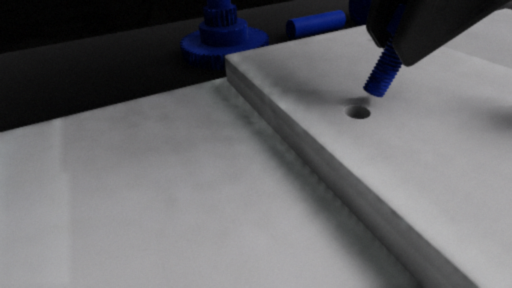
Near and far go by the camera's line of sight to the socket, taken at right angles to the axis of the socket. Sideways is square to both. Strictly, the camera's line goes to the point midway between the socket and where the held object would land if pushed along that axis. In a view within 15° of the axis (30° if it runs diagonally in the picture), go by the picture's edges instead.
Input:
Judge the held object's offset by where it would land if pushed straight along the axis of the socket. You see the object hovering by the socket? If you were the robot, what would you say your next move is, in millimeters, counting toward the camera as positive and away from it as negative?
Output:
+7.9 mm
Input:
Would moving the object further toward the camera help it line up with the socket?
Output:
Yes
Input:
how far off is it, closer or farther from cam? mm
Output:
farther, 7.9 mm
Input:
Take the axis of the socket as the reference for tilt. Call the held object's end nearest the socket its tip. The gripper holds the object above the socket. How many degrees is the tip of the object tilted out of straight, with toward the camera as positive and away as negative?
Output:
+10°
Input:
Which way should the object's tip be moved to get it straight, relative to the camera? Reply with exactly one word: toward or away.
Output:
away
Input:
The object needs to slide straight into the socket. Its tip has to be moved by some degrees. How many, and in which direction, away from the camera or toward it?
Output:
10 degrees, away from the camera.
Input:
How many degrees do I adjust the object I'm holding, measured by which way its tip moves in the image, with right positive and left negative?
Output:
14°
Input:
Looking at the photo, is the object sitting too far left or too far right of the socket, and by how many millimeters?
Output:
Too far right, 3.5 mm
